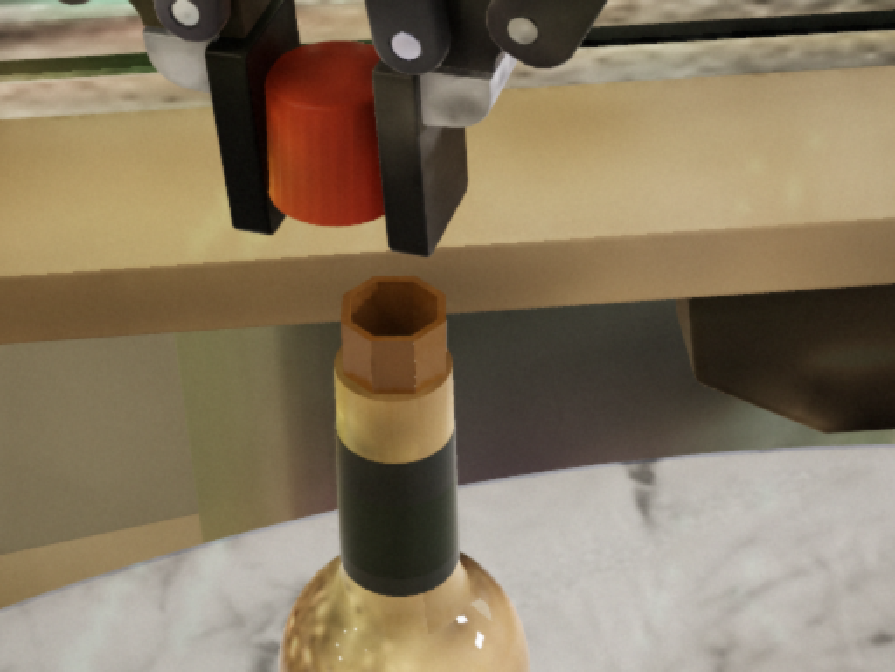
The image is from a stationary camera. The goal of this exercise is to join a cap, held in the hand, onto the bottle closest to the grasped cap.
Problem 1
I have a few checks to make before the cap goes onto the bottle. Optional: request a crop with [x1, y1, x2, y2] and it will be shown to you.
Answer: [110, 60, 500, 450]
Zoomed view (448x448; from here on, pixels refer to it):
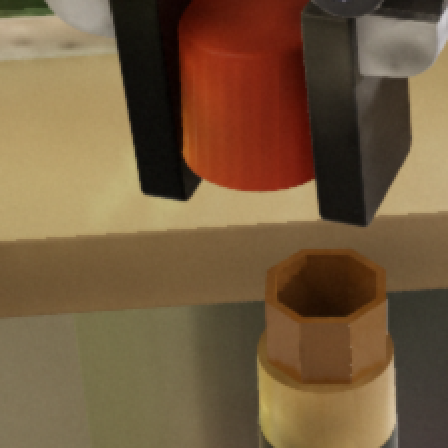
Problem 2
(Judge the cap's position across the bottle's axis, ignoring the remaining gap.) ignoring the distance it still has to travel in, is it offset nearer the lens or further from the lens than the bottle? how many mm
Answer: further from the lens, 7.1 mm
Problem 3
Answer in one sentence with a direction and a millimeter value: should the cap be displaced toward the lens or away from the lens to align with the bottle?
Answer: It should be displaced 7.1 mm toward the lens.
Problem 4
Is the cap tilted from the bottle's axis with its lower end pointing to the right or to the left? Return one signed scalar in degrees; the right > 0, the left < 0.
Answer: 0
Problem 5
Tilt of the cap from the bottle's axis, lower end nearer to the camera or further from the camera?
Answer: nearer
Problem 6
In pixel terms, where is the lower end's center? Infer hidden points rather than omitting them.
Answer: (261, 148)
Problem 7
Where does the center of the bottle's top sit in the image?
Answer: (325, 285)
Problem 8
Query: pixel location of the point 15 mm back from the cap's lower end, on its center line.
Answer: (256, 58)
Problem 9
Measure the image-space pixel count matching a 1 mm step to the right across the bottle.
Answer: 6.8
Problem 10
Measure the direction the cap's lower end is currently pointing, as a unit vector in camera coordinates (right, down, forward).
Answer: [0.02, 0.80, 0.60]
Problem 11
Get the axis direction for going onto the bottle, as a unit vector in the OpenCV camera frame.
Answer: [0.01, 0.77, 0.64]
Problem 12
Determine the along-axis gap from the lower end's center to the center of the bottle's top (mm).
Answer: 20.1 mm
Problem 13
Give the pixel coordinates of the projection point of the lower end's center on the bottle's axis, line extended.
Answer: (321, 174)
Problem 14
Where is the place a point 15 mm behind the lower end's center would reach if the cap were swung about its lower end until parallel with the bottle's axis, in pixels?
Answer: (256, 60)
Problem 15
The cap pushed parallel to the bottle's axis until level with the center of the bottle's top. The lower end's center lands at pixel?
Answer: (267, 257)
